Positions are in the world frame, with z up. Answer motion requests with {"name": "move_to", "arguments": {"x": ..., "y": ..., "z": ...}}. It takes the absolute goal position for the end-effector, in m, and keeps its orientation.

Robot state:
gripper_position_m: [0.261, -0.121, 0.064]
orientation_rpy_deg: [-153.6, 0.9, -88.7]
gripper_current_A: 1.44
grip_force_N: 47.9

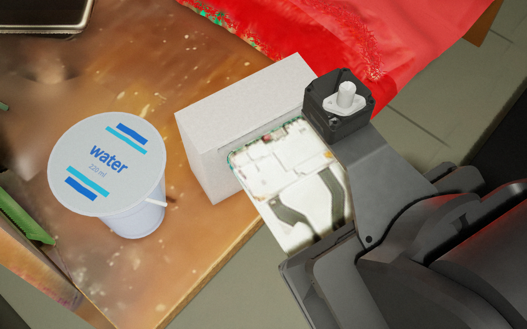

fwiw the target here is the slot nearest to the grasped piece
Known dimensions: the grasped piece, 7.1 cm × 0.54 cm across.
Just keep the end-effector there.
{"name": "move_to", "arguments": {"x": 0.261, "y": -0.121, "z": 0.064}}
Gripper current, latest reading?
1.44 A
